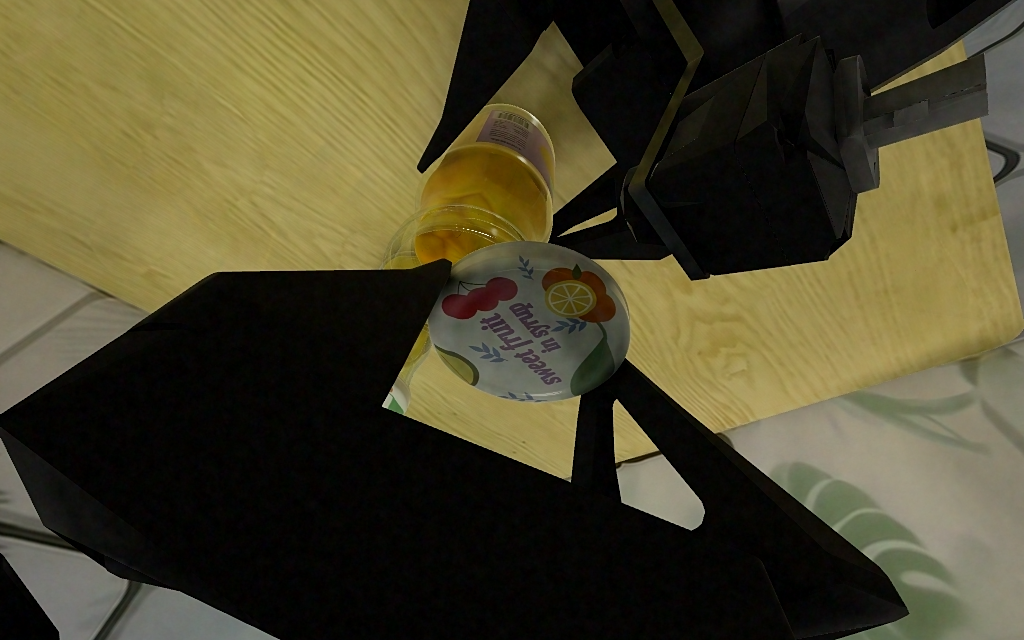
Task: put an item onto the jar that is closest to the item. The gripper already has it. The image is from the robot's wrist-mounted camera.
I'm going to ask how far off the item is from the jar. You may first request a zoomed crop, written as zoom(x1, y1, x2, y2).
zoom(360, 70, 860, 570)
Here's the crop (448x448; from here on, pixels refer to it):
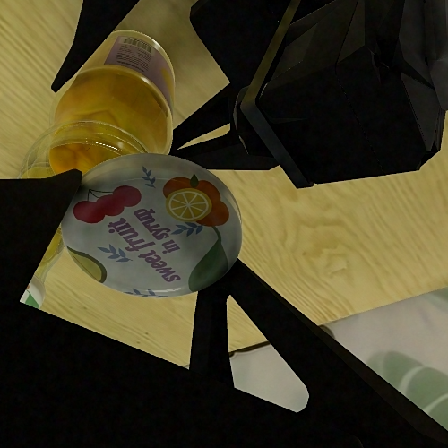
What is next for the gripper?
Move the item 24.2 mm to the left and 6.8 mm away from the viewer. Then slide it straight on.
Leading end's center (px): [150, 228]
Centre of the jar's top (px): [88, 200]
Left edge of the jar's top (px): [19, 185]
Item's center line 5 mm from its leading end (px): [149, 239]
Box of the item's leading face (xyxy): [65, 152, 241, 282]
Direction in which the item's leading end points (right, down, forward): [0.11, -0.67, 0.73]
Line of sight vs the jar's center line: 42°
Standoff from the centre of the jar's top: 15.5 mm
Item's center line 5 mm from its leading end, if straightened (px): [149, 239]
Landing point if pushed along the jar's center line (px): [153, 200]
